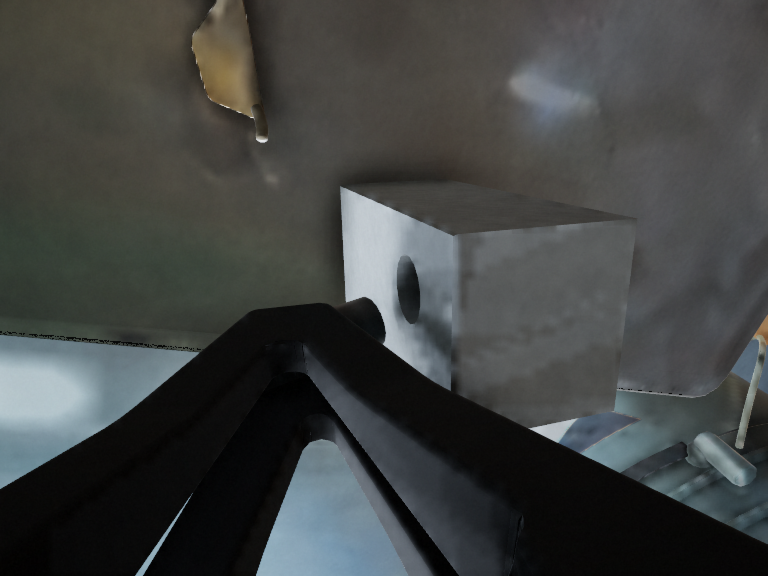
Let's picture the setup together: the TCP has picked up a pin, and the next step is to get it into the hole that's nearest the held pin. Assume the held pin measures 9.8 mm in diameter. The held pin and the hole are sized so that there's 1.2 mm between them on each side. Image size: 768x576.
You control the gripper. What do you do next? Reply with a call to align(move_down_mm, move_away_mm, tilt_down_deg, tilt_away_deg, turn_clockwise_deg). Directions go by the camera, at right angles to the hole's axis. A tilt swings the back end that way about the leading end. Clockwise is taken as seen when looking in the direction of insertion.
align(-4.9, -7.5, -11, 10, 0)
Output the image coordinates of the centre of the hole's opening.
(407, 289)
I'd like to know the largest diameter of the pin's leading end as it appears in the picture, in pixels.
53 px
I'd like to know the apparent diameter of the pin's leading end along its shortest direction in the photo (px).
21 px
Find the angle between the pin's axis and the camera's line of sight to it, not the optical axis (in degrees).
67°
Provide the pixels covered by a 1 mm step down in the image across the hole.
5.7
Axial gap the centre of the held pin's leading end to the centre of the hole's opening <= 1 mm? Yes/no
no
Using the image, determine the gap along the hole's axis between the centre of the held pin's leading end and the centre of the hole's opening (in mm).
4.9 mm
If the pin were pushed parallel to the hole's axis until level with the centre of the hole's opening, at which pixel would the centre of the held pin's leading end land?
(398, 317)
